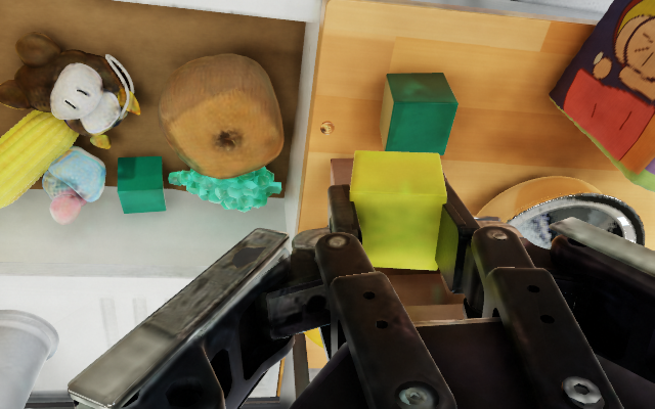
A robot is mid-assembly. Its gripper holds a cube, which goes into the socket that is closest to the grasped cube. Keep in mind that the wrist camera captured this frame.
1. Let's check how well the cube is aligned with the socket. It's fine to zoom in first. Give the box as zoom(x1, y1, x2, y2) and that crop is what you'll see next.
zoom(280, 80, 550, 350)
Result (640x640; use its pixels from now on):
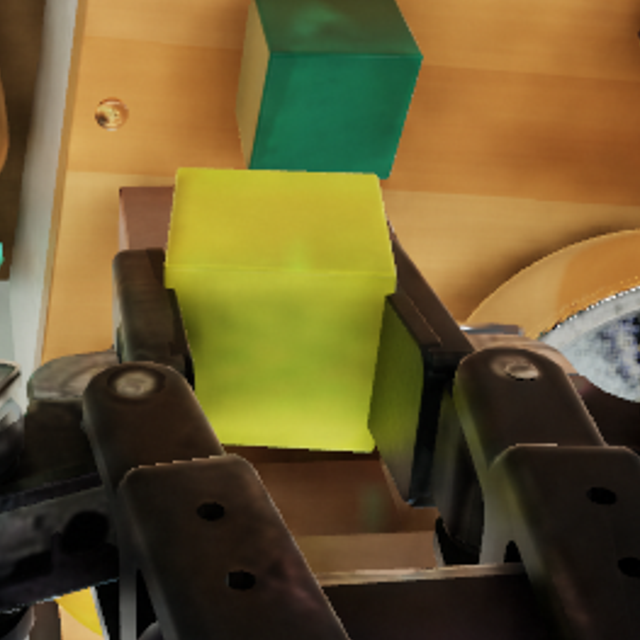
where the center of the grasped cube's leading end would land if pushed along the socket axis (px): [260, 451]
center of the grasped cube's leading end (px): [266, 386]
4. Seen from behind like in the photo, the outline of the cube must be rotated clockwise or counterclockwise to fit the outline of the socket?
counterclockwise
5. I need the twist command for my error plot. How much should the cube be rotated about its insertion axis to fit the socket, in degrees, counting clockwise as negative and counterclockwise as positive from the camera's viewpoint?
9.3°
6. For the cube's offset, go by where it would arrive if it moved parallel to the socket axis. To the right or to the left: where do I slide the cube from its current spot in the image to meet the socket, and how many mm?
To the right, 8 mm
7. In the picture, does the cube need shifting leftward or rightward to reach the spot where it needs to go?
It needs shifting rightward.
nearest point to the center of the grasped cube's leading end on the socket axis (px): [320, 391]
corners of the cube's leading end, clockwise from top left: [174, 328], [359, 337], [373, 454], [161, 442]
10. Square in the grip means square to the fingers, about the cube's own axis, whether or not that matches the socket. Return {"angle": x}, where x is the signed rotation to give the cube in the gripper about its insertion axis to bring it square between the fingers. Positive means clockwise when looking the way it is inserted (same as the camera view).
{"angle": -9.4}
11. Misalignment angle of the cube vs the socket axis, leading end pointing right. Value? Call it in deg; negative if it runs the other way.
1.5
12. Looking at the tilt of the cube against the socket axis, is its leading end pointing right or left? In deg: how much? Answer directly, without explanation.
right, 1.5°
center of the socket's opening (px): [311, 456]
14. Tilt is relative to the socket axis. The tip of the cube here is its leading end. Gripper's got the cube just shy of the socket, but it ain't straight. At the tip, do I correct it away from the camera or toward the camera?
Away
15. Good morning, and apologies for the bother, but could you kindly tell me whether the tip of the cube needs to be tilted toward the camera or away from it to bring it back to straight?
Away
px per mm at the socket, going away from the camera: 4.3
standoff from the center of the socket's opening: 13 mm
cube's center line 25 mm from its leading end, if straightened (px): [280, 247]
